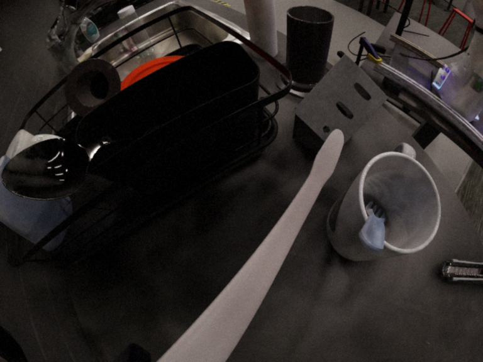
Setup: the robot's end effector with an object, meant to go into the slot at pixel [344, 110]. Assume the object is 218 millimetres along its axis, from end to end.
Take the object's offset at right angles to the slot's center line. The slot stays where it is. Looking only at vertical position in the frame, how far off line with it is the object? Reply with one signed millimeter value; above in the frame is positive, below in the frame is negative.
-18.3 mm

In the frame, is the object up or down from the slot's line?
It's down from the line in the frame.

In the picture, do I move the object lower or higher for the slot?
Move it higher in the picture.

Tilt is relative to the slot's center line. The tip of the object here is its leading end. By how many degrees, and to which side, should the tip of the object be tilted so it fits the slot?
15.7° to the left

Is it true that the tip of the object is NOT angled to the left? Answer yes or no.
yes

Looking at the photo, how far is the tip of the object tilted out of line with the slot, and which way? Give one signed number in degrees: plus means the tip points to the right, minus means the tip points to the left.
15.7°

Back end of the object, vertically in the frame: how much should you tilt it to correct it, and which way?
13.8°, up

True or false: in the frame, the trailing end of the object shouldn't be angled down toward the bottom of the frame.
True

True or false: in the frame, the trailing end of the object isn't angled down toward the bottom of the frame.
False

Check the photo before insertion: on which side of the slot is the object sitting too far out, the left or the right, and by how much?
The left, 4.0 mm

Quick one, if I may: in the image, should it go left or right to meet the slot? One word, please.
right

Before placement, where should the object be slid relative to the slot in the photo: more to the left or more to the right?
It should be slid more to the right.
